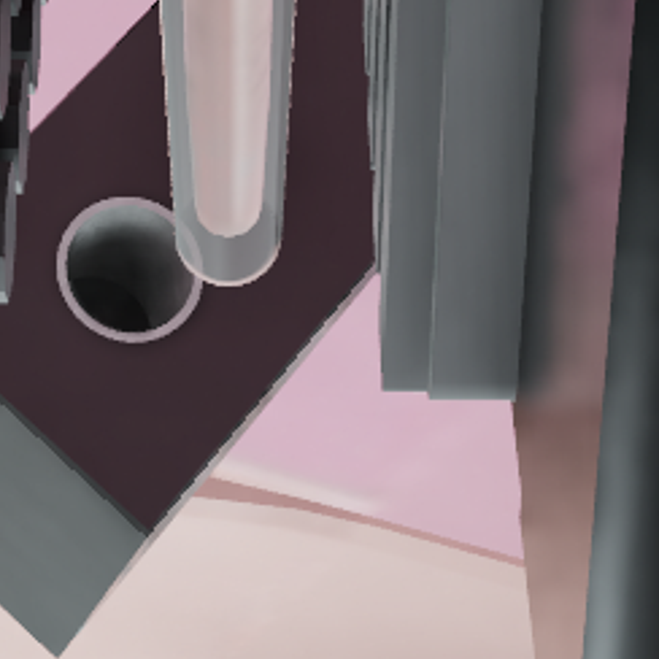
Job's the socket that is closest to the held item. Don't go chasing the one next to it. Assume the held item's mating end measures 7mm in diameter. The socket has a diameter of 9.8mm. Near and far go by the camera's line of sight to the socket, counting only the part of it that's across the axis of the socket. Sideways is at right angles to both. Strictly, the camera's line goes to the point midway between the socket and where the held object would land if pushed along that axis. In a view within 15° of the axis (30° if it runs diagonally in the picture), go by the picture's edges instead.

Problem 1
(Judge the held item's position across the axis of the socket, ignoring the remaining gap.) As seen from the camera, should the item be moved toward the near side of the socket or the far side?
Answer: far
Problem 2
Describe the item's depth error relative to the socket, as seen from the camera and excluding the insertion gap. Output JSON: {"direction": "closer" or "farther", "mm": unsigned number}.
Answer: {"direction": "closer", "mm": 8.4}
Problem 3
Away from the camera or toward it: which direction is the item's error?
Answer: Toward the camera.
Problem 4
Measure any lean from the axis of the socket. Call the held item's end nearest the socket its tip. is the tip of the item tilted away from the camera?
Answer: yes
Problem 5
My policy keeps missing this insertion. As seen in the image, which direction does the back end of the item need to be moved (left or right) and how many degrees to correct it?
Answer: Right, 11 degrees
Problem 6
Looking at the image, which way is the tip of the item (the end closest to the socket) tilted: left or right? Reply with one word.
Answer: right
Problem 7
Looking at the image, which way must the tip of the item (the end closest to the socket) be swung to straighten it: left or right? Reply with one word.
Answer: left
